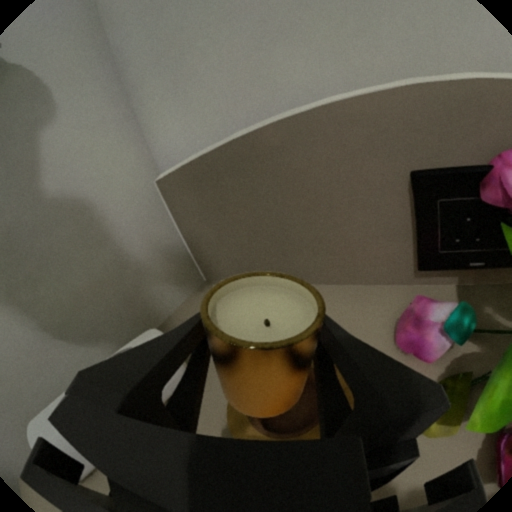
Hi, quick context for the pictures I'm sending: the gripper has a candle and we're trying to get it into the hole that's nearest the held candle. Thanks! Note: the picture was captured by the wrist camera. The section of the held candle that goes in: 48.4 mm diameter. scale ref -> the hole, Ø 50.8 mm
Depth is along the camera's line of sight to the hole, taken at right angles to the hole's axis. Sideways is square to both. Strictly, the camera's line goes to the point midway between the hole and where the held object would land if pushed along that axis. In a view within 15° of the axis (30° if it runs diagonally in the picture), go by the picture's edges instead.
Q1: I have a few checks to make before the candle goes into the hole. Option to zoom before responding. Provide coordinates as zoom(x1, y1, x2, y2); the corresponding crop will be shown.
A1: zoom(100, 220, 380, 500)
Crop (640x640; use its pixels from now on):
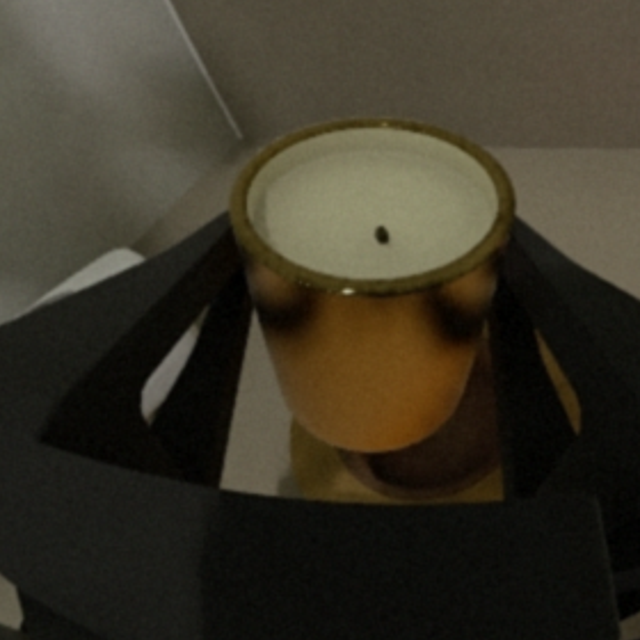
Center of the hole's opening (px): (427, 408)
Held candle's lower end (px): (371, 375)
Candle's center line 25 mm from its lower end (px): (372, 317)
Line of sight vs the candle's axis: 33 degrees
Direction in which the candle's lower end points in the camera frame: [0.02, 0.90, 0.43]
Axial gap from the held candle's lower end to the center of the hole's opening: 24.5 mm
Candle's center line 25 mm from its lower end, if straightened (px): (333, 322)
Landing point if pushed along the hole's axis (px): (400, 414)
